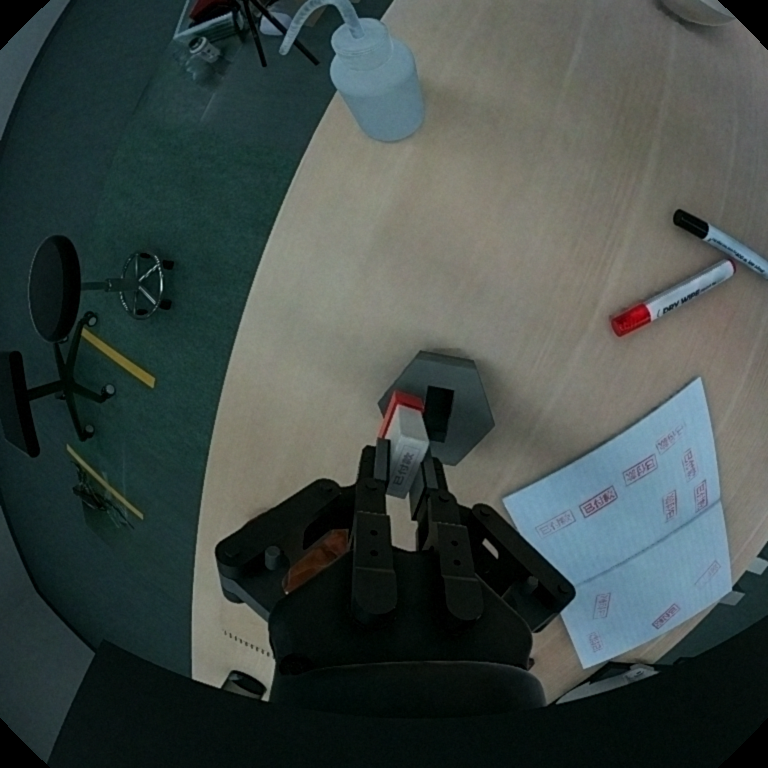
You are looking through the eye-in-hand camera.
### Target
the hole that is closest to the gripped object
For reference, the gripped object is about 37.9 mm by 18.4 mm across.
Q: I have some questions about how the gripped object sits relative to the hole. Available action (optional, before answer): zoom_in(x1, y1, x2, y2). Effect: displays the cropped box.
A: zoom_in(300, 350, 470, 520)
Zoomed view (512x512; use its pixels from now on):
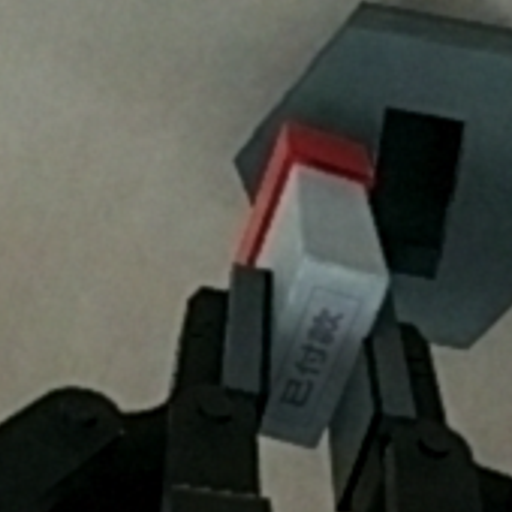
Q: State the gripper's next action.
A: Swing the gripped object's back end 11 degrees to the left, pivoting on its leading end. Roll it 11 degrees anticlockwise, as seen from its back end. Move the gripped object 23.8 mm to the right and 6.6 mm toward the viewer. Then slide it straight in.
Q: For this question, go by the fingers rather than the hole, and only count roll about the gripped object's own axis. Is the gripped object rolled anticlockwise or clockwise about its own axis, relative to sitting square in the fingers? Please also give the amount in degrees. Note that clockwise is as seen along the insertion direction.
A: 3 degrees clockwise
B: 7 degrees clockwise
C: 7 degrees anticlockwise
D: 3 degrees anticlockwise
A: B
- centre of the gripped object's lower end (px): [295, 210]
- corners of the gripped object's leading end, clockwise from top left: [285, 119], [365, 146], [305, 296], [228, 272]
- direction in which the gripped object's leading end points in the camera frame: [0.00, -0.27, 0.96]
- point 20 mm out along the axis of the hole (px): [406, 225]
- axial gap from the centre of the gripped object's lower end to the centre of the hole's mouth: 12.9 mm
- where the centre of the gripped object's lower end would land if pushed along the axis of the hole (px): [304, 192]
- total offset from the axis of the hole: 24.7 mm
